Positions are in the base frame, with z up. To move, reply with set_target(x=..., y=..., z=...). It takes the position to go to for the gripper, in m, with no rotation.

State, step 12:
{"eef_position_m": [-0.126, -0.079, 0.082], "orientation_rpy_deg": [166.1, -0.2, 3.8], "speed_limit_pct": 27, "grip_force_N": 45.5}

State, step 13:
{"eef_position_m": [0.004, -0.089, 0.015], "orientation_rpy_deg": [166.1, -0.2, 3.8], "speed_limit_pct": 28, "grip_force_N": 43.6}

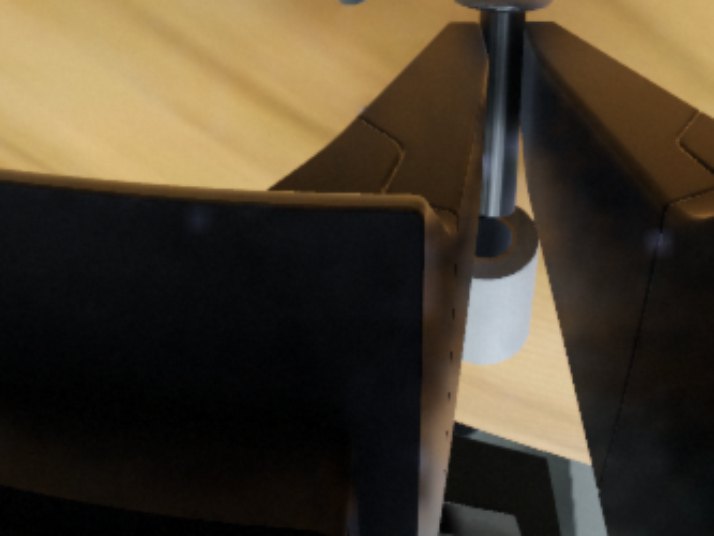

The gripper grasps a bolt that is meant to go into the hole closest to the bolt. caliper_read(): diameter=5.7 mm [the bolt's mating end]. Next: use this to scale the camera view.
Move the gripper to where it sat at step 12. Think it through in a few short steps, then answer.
Now at [0.004, -0.089, 0.015]
Move by [-0.130, 0.010, 0.067]
x: 0.004 - 0.130 = -0.126
y: -0.089 + 0.010 = -0.079
z: 0.015 + 0.067 = 0.082
Answer: set_target(x=-0.126, y=-0.079, z=0.082)
